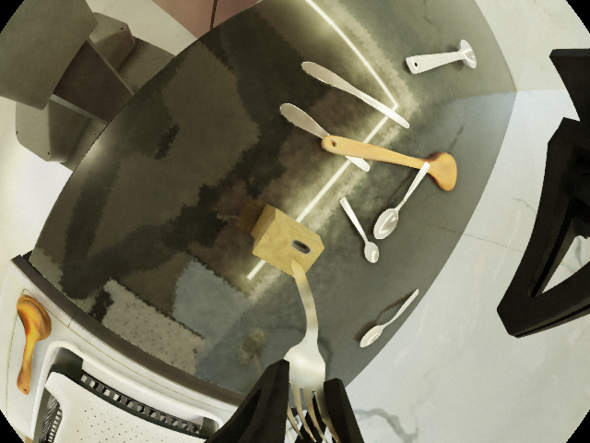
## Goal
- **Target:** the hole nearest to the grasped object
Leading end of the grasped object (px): [295, 261]
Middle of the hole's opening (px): [301, 247]
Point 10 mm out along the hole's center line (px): [302, 251]
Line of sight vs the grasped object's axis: 21°
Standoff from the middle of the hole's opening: 0.0022 m
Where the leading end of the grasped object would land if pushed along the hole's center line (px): [295, 260]

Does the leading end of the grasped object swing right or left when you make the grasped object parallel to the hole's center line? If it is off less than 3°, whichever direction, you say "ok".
ok

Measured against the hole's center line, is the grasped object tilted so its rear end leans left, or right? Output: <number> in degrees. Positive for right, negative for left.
1

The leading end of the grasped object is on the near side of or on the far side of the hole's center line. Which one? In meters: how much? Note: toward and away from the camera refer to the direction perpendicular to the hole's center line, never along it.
Far side, 0.0126 m

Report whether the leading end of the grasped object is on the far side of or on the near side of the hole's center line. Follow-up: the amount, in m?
Far side, 0.0126 m

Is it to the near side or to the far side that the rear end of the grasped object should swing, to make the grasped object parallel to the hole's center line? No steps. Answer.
Far side

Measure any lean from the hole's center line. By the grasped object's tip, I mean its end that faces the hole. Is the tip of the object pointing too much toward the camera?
No
